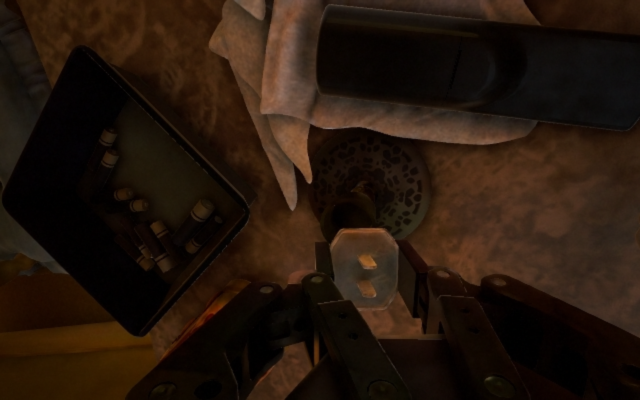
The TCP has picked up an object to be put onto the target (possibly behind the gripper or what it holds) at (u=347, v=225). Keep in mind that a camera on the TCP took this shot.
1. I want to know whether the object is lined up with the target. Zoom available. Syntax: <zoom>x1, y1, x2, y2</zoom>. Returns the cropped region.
<zoom>280, 180, 480, 380</zoom>
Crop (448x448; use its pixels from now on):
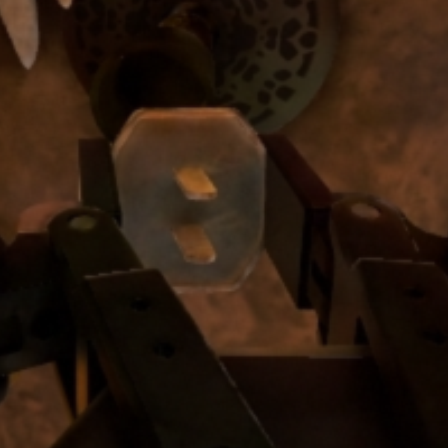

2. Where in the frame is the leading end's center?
(185, 197)

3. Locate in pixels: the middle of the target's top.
(151, 102)

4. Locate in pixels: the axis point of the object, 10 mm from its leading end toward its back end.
(193, 213)

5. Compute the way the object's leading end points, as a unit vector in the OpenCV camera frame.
[-0.05, -0.11, 0.99]

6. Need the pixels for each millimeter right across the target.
4.3

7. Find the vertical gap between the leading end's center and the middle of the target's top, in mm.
15.8

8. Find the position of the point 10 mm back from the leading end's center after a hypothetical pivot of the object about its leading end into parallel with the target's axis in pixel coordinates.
(179, 219)

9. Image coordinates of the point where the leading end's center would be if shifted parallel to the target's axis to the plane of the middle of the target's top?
(193, 168)

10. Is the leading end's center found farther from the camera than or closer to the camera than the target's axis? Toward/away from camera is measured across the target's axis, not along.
farther

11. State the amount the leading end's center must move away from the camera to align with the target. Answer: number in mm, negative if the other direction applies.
-11.6

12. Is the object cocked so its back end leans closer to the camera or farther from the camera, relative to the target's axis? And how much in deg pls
14 deg closer

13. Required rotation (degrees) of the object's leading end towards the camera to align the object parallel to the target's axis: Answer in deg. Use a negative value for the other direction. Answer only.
14

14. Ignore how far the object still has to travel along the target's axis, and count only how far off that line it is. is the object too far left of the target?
no
